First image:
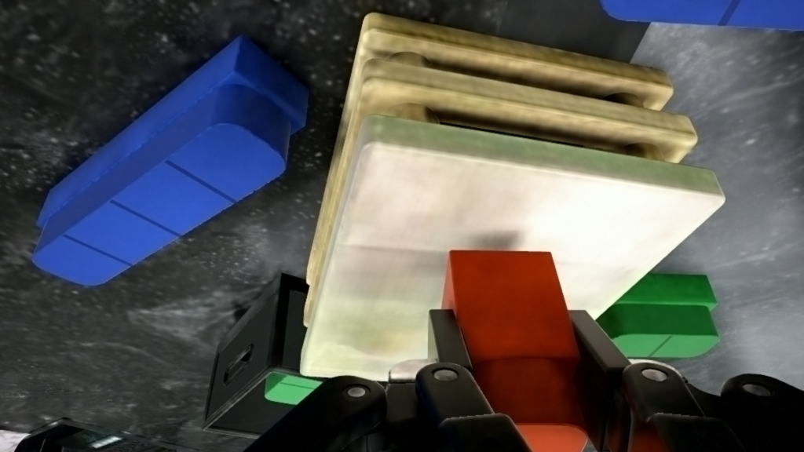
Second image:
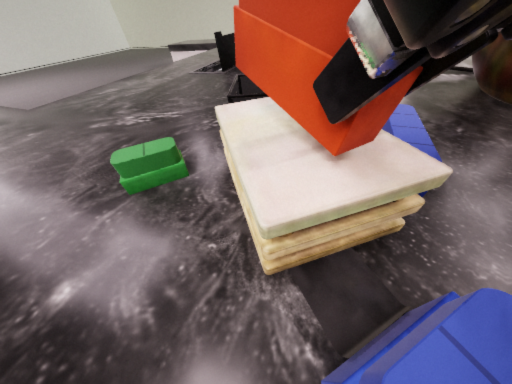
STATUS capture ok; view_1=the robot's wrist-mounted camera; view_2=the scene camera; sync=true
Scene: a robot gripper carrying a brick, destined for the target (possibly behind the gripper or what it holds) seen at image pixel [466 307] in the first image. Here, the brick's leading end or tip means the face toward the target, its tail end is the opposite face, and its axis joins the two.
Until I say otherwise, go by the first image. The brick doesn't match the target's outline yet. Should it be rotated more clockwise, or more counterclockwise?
It should be rotated more clockwise.

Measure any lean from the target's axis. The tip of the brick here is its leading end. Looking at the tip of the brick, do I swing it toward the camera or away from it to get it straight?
Toward

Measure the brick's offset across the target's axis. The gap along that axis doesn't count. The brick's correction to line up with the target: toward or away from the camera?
Toward
